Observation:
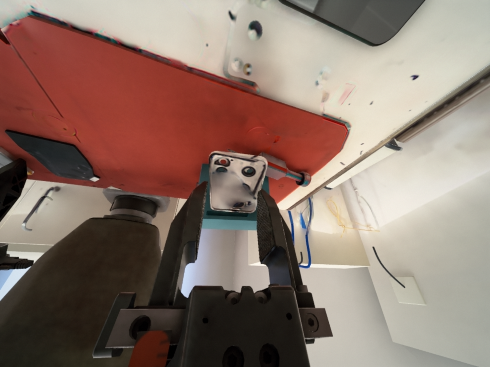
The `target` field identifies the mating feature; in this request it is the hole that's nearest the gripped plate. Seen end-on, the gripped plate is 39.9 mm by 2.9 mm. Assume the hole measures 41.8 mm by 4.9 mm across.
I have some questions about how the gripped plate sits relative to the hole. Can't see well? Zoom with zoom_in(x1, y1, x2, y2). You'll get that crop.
zoom_in(200, 120, 310, 230)
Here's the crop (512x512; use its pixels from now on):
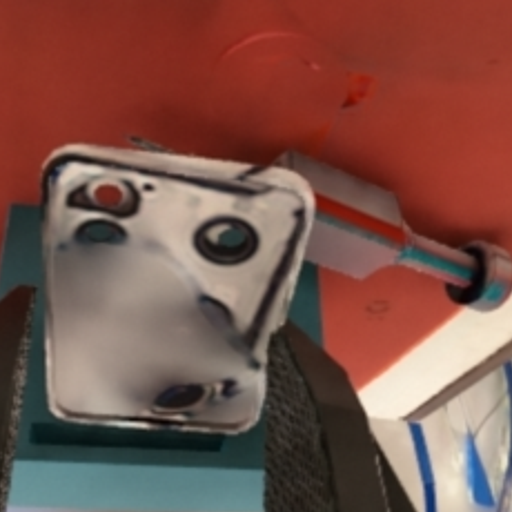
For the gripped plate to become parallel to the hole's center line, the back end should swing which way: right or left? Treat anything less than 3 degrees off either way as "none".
none
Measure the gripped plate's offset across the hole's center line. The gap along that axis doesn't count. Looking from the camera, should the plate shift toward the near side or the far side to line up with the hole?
Far side
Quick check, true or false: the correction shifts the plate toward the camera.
False
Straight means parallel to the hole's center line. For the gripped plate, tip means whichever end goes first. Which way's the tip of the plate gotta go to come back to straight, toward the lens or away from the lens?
Away
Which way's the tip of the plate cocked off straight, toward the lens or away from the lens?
Toward
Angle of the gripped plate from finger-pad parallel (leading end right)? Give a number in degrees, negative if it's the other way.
6
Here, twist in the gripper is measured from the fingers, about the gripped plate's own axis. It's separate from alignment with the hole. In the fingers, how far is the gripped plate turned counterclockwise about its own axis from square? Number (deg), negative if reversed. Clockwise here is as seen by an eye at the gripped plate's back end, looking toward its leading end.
-3
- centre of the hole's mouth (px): (129, 437)
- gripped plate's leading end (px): (152, 423)
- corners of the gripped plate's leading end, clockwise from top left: (61, 410), (243, 423), (243, 436), (59, 422)
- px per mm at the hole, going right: 4.7
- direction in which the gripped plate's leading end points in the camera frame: [-0.13, 0.69, 0.71]
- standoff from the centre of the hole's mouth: 14 mm
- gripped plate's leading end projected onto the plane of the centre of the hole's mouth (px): (150, 447)
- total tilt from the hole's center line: 13 degrees
